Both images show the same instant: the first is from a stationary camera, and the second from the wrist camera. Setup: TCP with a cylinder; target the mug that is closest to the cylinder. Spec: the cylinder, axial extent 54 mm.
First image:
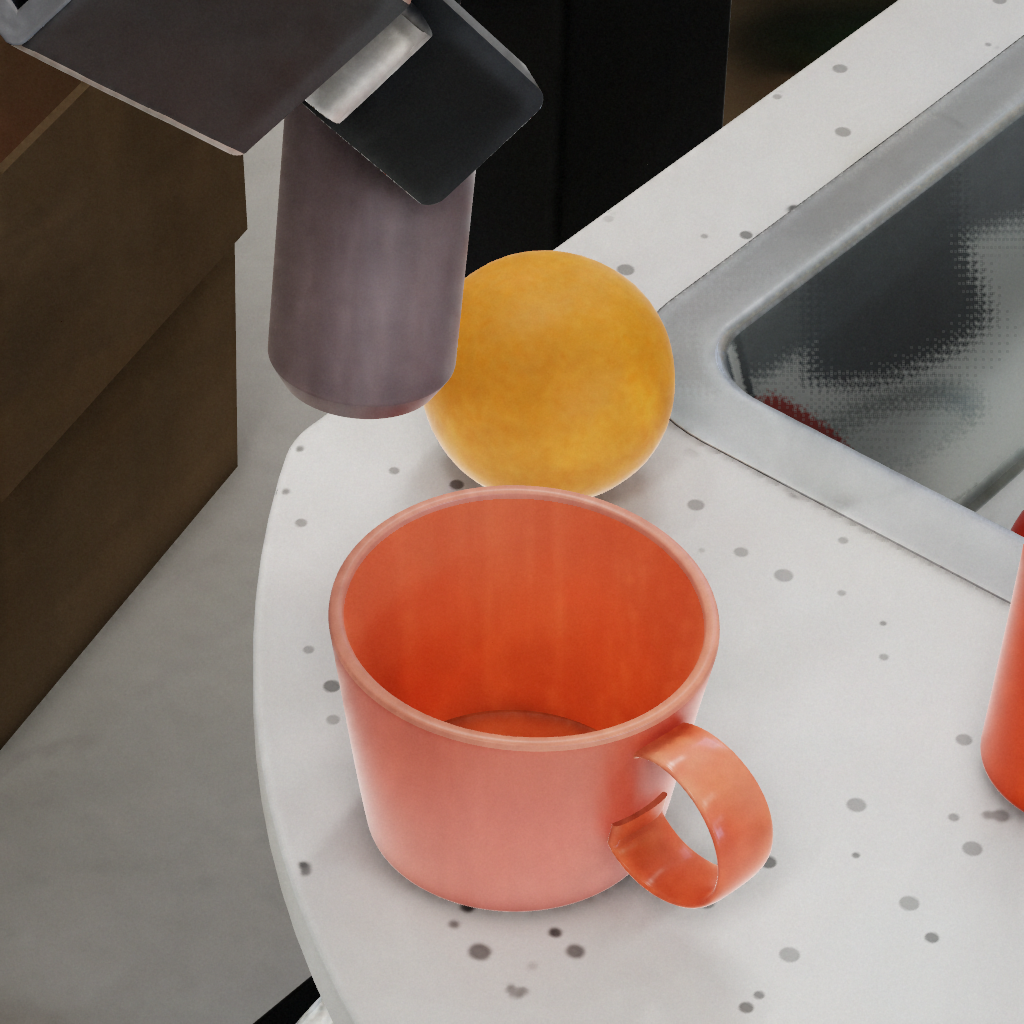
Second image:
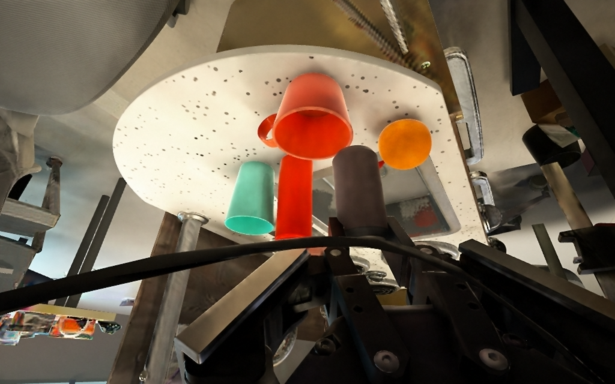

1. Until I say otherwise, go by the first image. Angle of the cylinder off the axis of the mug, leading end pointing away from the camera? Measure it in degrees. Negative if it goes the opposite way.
-6

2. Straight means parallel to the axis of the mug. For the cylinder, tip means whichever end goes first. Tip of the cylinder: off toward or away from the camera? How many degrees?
Toward, 6°

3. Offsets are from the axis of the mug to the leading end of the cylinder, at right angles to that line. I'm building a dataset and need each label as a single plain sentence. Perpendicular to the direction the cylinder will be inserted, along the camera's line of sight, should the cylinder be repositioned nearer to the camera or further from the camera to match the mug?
It should be repositioned nearer to the camera.

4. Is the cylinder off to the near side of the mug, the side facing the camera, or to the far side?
far

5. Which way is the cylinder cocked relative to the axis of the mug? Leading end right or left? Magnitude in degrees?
Left, 4°
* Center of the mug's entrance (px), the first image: (525, 612)
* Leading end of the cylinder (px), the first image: (359, 376)
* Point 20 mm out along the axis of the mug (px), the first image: (530, 509)
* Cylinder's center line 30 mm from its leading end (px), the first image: (375, 199)
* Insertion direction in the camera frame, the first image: [-0.03, 0.76, 0.65]
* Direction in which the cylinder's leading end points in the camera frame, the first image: [-0.10, 0.82, 0.56]
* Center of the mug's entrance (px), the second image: (312, 137)
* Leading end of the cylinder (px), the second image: (353, 155)
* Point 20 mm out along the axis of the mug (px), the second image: (311, 159)
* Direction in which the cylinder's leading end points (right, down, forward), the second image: [-0.04, -0.91, 0.41]
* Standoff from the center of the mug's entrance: 28.2 mm
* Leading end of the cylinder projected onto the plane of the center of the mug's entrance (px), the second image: (352, 120)
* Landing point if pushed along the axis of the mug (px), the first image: (358, 523)
